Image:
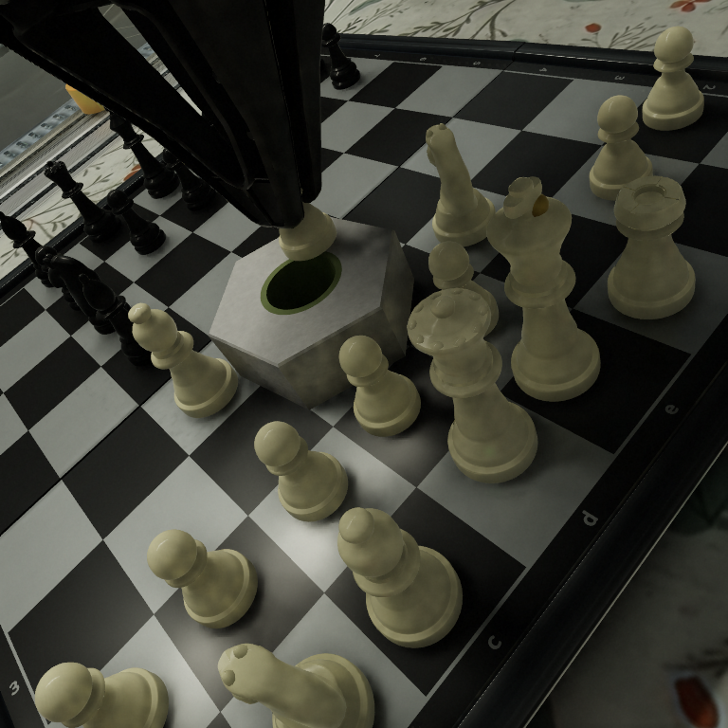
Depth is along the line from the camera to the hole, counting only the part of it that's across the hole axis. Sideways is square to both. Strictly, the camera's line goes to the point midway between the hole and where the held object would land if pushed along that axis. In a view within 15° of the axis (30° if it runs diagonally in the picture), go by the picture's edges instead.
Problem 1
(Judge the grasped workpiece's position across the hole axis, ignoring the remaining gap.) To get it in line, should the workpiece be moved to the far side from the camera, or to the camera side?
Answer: To the camera side, 13.1 mm.
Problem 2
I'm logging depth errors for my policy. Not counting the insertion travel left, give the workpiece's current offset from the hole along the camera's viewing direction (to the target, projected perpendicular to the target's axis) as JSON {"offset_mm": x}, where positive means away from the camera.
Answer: {"offset_mm": 13.1}
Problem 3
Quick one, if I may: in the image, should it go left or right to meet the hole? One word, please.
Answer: left
